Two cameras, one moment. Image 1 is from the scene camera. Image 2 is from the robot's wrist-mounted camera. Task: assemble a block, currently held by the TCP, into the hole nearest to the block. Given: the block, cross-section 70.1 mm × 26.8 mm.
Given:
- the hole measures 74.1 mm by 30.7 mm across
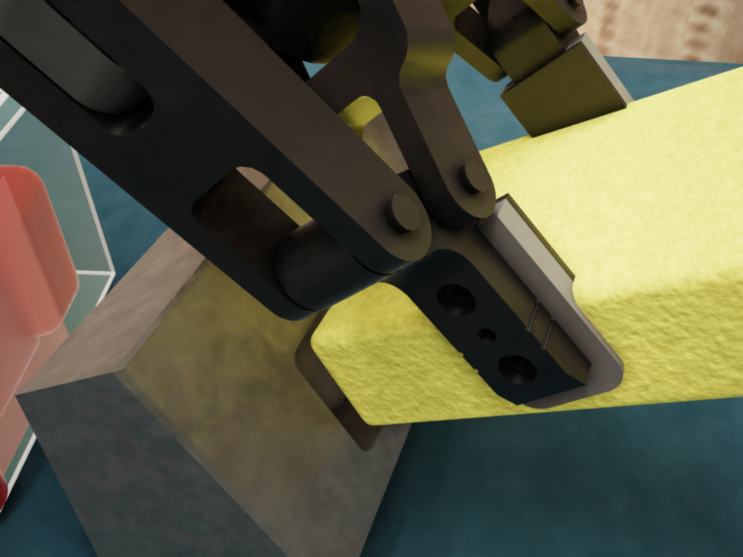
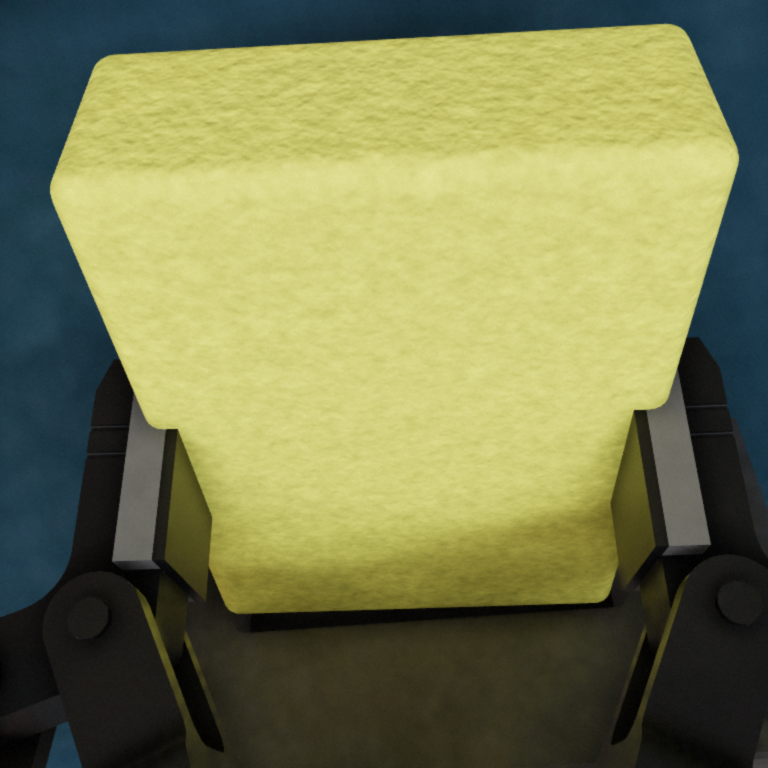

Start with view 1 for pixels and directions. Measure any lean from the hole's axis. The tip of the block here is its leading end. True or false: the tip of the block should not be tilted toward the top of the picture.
True
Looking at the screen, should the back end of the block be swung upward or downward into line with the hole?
upward
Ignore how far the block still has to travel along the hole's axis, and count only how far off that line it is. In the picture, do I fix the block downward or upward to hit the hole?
Fix it downward in the picture.
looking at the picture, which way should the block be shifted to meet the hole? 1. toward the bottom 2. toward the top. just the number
1
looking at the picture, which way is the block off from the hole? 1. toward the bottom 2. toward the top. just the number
2
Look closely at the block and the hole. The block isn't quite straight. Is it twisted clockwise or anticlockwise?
clockwise
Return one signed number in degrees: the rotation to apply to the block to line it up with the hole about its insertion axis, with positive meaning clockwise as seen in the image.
-2
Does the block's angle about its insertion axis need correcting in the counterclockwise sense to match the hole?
Yes.
